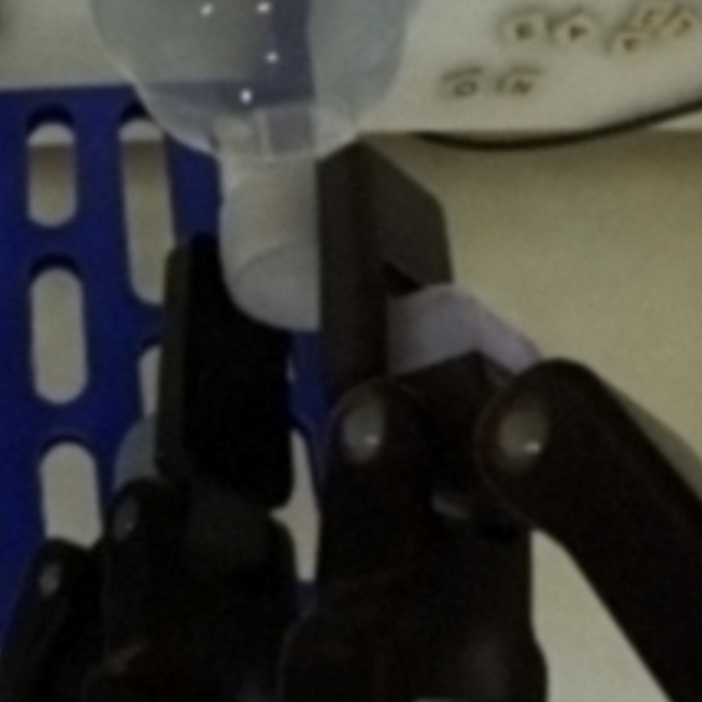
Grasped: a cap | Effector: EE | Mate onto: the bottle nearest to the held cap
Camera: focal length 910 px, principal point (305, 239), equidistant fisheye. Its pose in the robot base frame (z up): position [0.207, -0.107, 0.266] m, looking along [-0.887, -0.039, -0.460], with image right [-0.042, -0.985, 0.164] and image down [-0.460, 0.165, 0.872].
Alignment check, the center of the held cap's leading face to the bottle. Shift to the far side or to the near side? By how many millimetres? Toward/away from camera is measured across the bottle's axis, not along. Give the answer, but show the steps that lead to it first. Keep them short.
Leading end at (310, 217), bottle at (295, 192)
Gap along the axis ≈ 5.2 mm
Pushed straight on, it lands at (304, 189)
Its miss has a component of 0.8 px to the near side
Scale that way ≈ 3.22 px/mm
Offset = 0.8 / 3.22 = 0.2 mm
Final answer: far side, 0.2 mm
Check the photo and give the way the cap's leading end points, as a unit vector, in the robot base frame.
[-0.14, -0.12, -0.98]
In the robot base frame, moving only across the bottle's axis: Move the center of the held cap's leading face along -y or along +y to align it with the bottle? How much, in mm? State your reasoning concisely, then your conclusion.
Move right ≈ -1.6 mm, along [0.05, -1.00, 0.00]
Move to the far side ≈ 0.3 mm, along [-1.00, -0.05, 0.00]
y: -1.6 × -1.0 + 0.3 × -0.05 = 1.6 mm
Final answer: +y, 1.6 mm
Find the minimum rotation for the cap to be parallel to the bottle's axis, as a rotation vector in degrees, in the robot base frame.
[7, -8, 0]
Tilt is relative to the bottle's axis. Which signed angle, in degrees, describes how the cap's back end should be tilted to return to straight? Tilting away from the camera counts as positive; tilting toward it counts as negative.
+8°
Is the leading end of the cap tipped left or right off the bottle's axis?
right
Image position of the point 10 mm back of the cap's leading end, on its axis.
(313, 271)
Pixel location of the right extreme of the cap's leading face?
(400, 209)
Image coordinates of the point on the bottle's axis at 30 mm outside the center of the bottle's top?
(328, 369)
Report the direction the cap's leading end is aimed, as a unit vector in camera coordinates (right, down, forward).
[-0.04, -0.81, 0.58]
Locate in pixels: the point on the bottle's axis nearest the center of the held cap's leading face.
(300, 220)
